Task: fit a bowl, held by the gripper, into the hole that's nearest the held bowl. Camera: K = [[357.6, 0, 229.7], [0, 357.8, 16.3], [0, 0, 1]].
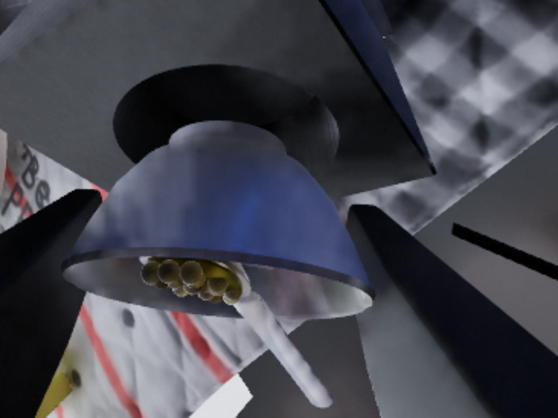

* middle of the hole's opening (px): (224, 143)
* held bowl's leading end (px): (227, 151)
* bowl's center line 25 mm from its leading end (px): (212, 343)
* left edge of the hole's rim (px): (113, 133)
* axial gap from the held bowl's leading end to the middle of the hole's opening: 3 mm
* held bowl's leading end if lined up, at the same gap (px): (223, 158)
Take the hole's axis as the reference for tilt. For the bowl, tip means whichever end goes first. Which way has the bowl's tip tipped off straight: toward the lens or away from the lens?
Toward the lens, by 6°.
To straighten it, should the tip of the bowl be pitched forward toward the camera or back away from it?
The tip should be pitched back away from the camera.
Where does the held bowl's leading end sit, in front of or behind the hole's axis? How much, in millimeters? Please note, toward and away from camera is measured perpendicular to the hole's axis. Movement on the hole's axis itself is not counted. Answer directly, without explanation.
in front, 2 mm
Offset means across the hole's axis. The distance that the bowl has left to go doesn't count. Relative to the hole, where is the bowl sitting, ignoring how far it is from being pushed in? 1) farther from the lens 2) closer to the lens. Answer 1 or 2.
2
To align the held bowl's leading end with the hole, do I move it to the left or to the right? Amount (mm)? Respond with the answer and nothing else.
left, 1 mm
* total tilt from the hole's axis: 6°
